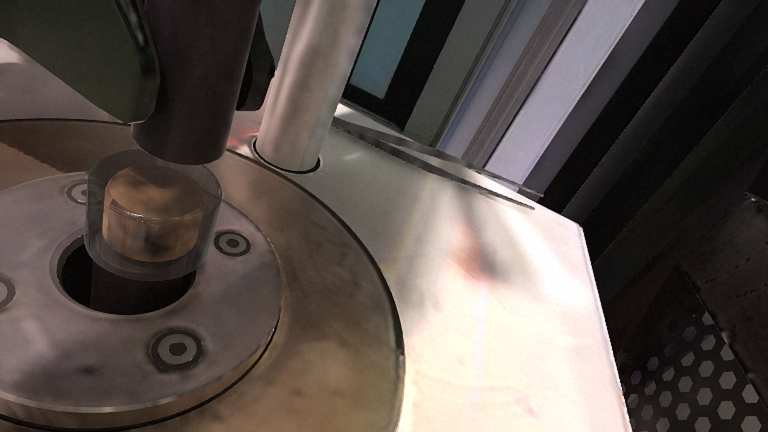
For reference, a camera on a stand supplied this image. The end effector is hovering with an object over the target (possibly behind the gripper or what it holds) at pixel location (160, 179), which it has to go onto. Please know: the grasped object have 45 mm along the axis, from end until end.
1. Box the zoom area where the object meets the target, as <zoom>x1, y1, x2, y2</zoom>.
<zoom>0, 0, 340, 340</zoom>
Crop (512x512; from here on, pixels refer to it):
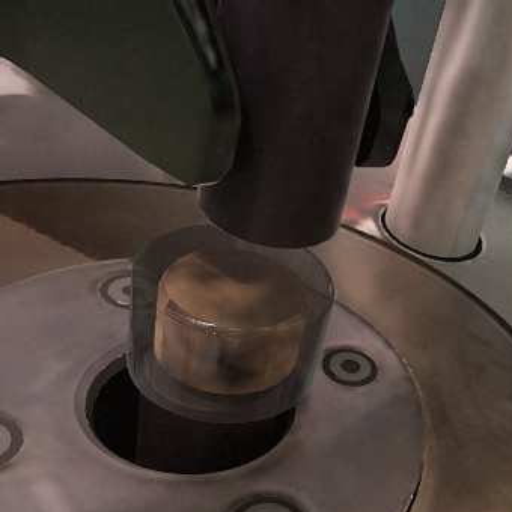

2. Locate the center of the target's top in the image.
(241, 270)

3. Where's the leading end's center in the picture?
(271, 212)

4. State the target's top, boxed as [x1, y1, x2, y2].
[133, 218, 335, 330]

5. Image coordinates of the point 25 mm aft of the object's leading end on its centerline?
(302, 35)

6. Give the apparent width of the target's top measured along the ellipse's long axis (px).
203 px

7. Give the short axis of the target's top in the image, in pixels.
108 px

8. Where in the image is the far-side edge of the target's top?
(250, 221)

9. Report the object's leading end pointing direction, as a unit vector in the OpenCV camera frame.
[-0.39, 0.75, 0.54]

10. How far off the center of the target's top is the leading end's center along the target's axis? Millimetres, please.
5.8 mm

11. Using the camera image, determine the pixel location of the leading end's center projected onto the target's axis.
(246, 234)

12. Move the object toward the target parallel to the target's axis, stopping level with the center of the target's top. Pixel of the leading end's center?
(265, 247)

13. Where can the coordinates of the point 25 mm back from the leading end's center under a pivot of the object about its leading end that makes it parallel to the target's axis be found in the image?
(302, 34)

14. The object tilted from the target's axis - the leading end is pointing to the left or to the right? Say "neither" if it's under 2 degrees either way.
neither

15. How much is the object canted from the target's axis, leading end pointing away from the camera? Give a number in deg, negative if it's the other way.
0

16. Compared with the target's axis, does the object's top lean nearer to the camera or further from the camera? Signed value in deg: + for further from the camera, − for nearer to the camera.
0

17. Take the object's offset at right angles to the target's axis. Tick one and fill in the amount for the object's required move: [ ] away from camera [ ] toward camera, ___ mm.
Toward camera, 6.4 mm

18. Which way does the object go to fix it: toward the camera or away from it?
Toward the camera, 6.4 mm.
